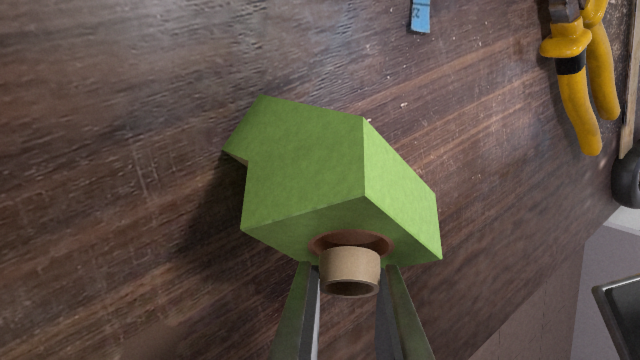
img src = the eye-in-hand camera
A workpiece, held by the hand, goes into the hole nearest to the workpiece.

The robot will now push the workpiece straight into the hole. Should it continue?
Yes. It's lined up and straight, so slide it straight in.
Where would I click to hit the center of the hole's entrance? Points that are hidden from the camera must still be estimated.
(350, 247)
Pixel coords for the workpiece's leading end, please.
(349, 257)
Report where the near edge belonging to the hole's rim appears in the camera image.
(350, 231)
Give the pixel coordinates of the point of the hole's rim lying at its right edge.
(389, 247)
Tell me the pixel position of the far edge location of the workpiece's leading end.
(349, 267)
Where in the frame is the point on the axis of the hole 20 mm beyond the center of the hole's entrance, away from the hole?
(351, 306)
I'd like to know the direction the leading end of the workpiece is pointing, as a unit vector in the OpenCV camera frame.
[0.04, -0.87, 0.49]
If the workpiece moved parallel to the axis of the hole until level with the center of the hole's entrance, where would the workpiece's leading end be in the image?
(349, 249)
